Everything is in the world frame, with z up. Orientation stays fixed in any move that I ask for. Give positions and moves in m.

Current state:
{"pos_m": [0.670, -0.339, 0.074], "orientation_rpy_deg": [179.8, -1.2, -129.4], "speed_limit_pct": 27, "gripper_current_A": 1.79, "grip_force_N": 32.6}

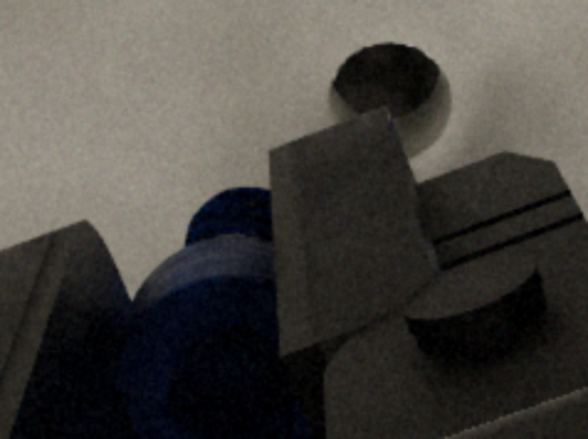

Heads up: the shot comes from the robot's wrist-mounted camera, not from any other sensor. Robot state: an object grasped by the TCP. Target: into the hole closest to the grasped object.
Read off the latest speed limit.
27%
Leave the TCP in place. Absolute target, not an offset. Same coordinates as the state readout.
[0.670, -0.339, 0.074]
